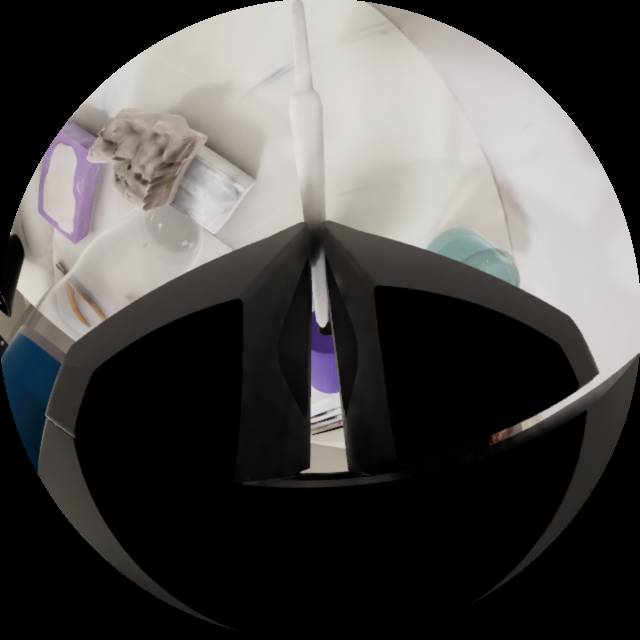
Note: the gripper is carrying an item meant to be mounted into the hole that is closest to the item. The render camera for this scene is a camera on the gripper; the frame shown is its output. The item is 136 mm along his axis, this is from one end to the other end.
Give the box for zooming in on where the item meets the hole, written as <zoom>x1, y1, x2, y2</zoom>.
<zoom>280, 270, 410, 400</zoom>
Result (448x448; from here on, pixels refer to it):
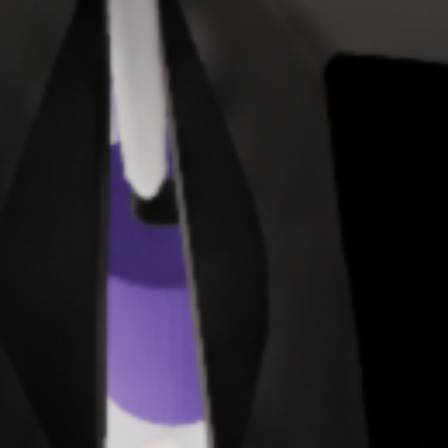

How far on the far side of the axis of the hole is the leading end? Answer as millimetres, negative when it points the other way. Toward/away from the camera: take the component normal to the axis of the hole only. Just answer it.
-6.8

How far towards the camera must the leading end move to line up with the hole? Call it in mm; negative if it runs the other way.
-6.8

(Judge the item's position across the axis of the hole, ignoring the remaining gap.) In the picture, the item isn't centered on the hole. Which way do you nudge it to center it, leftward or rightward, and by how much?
Rightward, 3.0 mm

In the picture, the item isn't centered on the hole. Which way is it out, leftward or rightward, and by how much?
Leftward, 3.0 mm

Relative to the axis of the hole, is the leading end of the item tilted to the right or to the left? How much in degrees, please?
0 degrees

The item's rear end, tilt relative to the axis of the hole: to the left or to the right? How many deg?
0 degrees
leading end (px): (147, 191)
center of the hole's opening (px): (168, 201)
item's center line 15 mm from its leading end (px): (141, 108)
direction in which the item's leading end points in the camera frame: [0.06, 0.72, 0.69]
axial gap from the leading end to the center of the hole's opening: 9.7 mm
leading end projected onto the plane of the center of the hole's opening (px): (150, 236)
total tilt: 2 degrees
